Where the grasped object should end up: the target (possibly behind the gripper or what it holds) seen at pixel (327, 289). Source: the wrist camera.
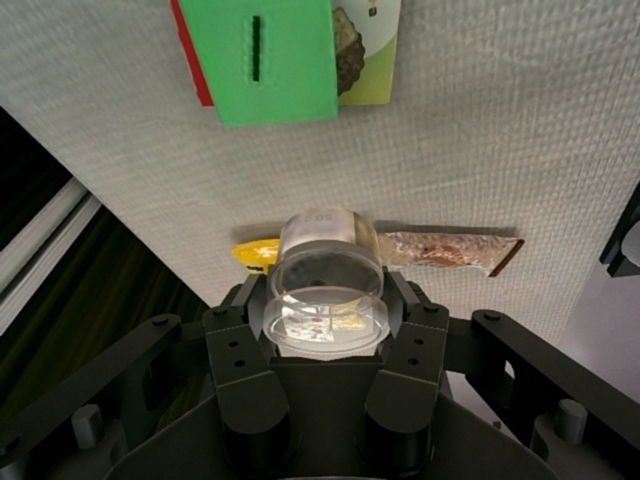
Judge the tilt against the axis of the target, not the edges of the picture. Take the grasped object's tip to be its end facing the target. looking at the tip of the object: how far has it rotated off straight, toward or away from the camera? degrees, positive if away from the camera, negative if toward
-5°

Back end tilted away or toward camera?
away

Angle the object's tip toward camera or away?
away

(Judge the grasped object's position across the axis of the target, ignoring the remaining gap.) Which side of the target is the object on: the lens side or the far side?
the far side
